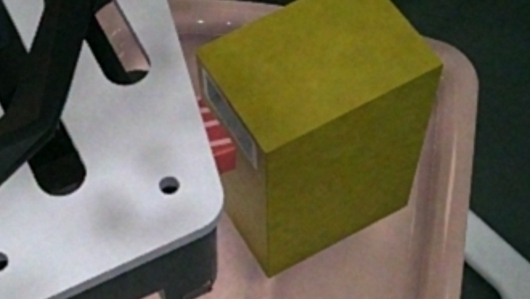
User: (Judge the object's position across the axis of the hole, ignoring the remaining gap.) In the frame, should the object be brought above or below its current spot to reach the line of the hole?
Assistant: Above
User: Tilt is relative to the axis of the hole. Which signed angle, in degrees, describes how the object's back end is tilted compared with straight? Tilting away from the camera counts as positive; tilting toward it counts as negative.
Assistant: -6.2°
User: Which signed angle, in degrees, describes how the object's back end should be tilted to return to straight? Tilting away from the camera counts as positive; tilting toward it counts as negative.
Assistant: +6.2°
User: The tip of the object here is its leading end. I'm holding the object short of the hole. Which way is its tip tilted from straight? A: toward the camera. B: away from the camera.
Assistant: B
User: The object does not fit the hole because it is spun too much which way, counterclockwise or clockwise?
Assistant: counterclockwise
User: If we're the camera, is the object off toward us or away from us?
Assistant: toward us
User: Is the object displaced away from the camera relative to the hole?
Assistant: No
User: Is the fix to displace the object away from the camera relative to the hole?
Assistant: Yes
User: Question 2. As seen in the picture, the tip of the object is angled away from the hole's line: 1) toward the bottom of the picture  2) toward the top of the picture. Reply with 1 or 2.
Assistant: 1
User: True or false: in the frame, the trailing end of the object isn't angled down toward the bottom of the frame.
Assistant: True
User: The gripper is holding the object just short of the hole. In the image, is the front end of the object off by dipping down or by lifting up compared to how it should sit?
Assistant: down
